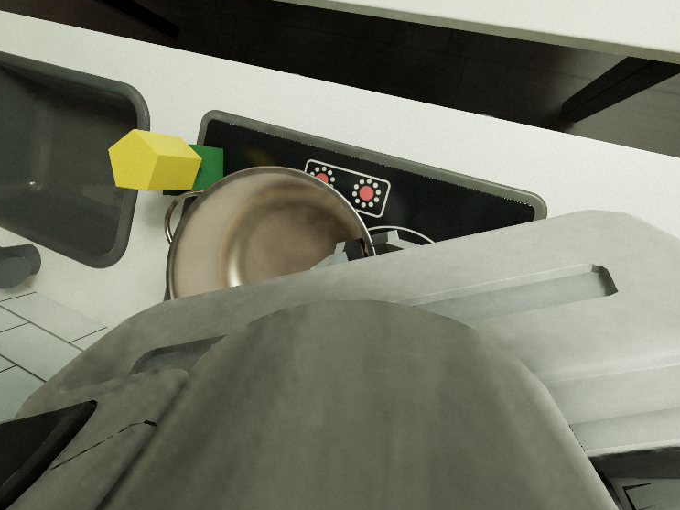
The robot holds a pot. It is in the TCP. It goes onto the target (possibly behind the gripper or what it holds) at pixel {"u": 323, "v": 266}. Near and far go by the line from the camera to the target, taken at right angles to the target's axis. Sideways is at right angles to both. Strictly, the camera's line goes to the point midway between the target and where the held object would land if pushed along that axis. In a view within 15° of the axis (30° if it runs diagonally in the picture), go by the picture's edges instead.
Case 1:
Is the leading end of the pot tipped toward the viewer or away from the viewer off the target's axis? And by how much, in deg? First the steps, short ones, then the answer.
Leading end at (299, 263)
50 mm back along its center line: (268, 277)
If it were straight, that would be at (260, 283)
The difference has a component of 10.1 px toward the viewer
At about 1.62 px/mm, that's 10.1 / 1.62 = 6.2 mm
Its rear end leans asin(6.2 / 50) = 7° that way, so its leading end points away from the viewer
Final answer: 7° away
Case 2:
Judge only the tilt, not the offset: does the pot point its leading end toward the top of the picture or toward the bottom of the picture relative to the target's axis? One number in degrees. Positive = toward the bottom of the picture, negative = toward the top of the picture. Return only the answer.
0
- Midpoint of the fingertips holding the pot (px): (370, 247)
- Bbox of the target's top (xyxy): [167, 117, 537, 442]
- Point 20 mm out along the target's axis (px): (313, 273)
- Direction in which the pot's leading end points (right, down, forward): [0.17, 0.03, 0.99]
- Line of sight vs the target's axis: 25°
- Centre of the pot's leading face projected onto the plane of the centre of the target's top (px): (317, 253)
